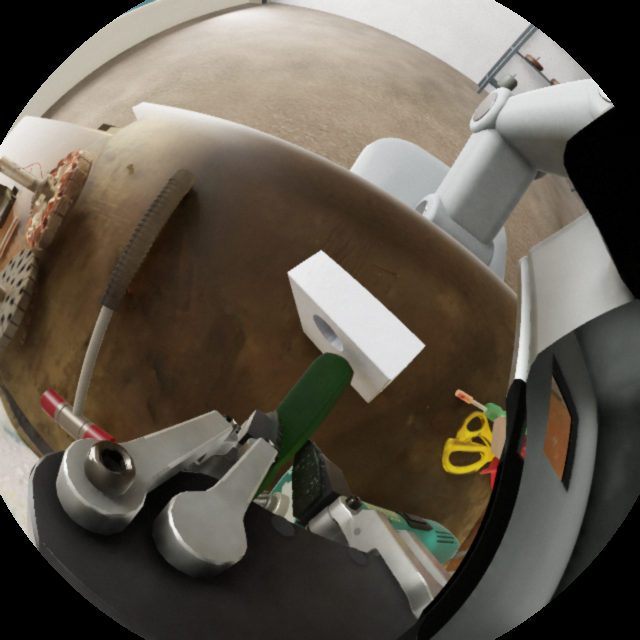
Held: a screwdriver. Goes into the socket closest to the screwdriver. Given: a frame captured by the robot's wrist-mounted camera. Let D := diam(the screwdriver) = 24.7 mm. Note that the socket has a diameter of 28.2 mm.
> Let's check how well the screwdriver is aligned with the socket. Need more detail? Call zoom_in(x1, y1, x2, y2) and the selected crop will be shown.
zoom_in(230, 270, 440, 480)
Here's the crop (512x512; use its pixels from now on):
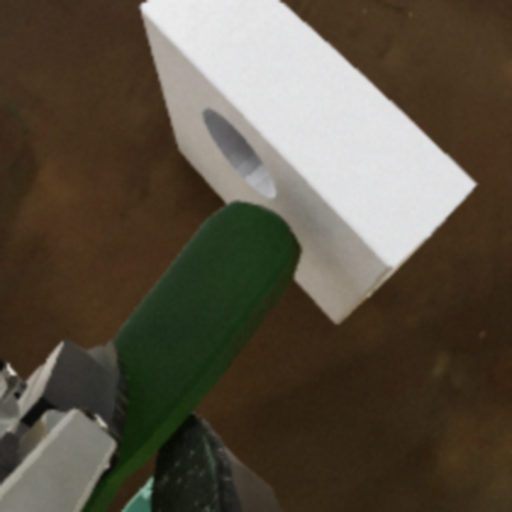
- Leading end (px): x=272, y=221
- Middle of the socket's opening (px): x=238, y=154
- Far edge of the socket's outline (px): x=230, y=164
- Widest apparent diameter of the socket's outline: 113 px
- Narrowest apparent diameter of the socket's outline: 27 px
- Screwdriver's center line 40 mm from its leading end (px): x=167, y=354
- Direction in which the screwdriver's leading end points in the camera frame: [0.60, -0.67, 0.44]
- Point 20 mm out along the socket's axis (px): x=175, y=203
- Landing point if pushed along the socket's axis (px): x=289, y=207
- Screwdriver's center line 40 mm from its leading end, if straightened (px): x=139, y=328
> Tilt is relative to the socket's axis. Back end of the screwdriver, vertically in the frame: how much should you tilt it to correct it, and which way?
11°, up
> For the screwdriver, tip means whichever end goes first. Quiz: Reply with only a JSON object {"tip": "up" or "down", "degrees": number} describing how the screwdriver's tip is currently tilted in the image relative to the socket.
{"tip": "up", "degrees": 11}
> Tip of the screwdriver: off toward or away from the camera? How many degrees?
Away, 11°
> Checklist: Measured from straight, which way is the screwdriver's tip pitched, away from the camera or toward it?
The tip is pitched 11° away from the camera.
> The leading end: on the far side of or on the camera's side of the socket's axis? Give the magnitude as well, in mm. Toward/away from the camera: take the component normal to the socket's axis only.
Can't tell exactly from this view: somewhere between 8.0 mm to the camera's side and 2.0 mm to the far side. A closer look or another angle would help.
